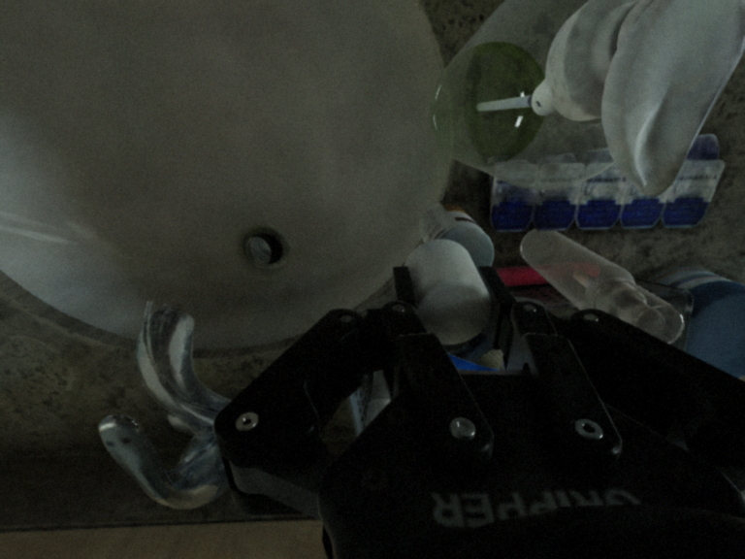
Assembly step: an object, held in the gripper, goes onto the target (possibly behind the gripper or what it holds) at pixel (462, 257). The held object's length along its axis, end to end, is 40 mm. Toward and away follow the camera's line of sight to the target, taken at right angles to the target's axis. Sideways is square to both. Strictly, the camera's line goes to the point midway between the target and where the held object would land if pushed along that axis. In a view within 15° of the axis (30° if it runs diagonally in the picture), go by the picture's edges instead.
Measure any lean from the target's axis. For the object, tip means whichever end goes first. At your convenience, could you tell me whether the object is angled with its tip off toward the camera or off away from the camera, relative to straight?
Toward
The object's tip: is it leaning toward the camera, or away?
toward
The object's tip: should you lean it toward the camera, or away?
away
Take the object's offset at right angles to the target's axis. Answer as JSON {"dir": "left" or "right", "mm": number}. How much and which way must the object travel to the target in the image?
{"dir": "right", "mm": 14}
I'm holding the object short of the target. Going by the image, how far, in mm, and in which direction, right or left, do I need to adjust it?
14 mm, right
